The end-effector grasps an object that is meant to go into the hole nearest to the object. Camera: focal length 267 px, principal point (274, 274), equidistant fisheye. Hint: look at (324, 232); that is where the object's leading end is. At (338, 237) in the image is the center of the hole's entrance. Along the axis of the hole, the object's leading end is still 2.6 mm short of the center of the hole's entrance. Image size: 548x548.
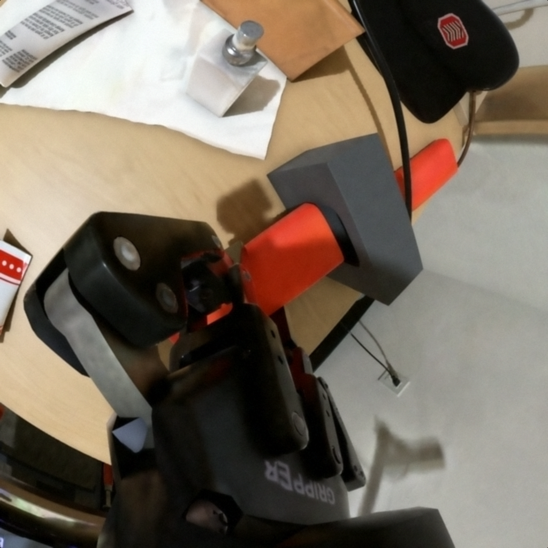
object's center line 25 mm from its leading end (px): (291, 256)
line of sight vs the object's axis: 69°
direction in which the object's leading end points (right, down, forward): [0.80, -0.59, 0.11]
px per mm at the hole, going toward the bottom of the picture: 1.7
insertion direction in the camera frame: [0.78, -0.61, 0.17]
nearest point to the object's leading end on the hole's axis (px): (335, 239)
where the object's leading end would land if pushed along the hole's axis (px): (328, 229)
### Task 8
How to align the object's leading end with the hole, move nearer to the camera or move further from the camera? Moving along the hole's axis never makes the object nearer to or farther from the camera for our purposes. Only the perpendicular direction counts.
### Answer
nearer
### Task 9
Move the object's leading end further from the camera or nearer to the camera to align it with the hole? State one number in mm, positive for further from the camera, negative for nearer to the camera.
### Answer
-5
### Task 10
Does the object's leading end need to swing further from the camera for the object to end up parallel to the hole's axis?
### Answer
yes
